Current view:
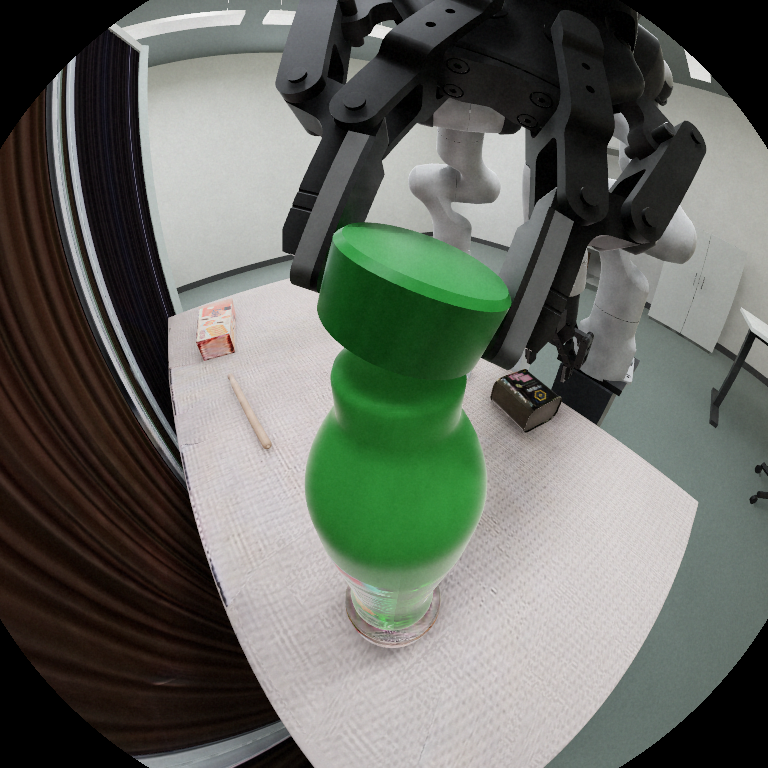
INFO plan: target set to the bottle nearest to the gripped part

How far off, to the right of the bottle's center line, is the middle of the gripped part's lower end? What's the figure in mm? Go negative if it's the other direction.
0.5
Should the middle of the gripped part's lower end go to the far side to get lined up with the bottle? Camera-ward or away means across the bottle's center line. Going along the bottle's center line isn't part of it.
No
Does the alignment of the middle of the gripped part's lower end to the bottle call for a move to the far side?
No
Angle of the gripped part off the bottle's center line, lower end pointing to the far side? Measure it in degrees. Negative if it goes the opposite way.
3
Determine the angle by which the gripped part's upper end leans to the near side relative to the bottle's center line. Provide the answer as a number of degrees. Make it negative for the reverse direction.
3
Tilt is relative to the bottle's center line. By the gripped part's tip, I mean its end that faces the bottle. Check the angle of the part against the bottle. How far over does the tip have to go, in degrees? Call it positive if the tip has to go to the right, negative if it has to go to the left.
+18°
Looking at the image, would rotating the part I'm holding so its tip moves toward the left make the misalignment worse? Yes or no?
Yes
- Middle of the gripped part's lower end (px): (401, 321)
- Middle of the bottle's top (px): (398, 363)
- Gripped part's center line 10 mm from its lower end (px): (416, 283)
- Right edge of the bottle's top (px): (466, 365)
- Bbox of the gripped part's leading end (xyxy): [317, 281, 478, 380]
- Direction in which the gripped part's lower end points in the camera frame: [-0.29, 0.71, 0.64]
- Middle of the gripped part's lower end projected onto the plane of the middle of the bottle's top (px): (401, 356)
